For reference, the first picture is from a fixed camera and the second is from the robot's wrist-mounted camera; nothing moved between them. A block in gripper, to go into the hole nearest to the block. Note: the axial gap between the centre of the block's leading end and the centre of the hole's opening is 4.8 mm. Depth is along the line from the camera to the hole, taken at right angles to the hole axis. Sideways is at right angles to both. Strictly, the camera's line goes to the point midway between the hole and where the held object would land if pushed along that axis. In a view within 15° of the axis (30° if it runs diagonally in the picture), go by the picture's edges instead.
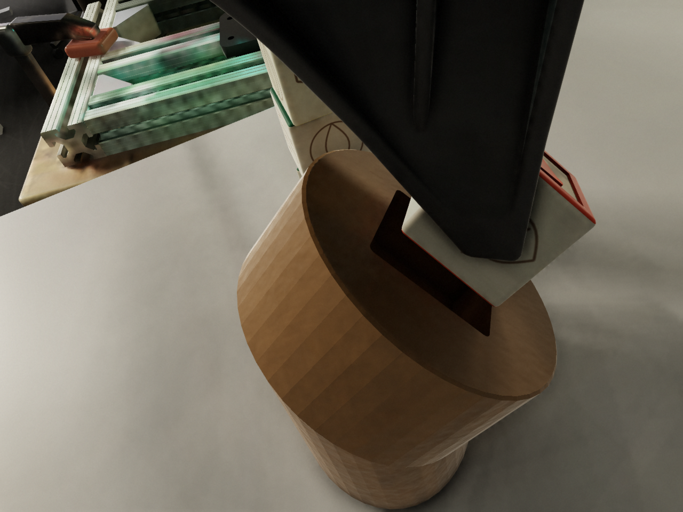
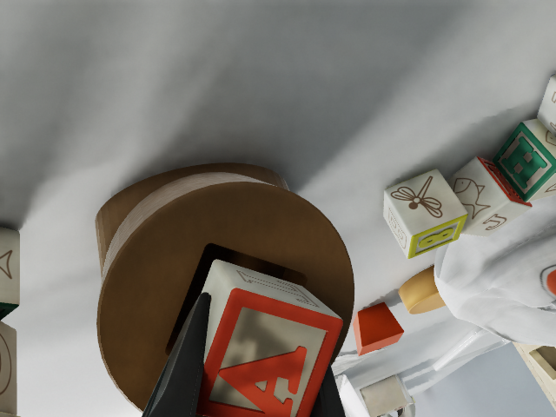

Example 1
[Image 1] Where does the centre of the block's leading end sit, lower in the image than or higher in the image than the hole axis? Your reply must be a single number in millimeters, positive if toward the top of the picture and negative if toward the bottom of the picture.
0
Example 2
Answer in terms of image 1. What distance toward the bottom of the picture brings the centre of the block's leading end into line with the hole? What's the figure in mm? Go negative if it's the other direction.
0
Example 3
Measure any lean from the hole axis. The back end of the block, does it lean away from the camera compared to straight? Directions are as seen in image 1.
Yes
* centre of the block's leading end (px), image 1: (450,244)
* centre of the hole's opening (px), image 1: (439,256)
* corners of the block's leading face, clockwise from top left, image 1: (412,186), (493,254), (496,311), (398,231)
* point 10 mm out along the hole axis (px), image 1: (464,231)
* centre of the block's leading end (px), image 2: (243,319)
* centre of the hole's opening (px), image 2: (239,313)
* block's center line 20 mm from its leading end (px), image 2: (259,346)
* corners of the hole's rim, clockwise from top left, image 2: (207,241), (309,274), (269,376), (162,355)
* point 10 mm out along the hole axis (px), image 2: (248,326)
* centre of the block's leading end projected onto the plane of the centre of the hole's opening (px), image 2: (239,313)
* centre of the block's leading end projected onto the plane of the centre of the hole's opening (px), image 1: (439,256)
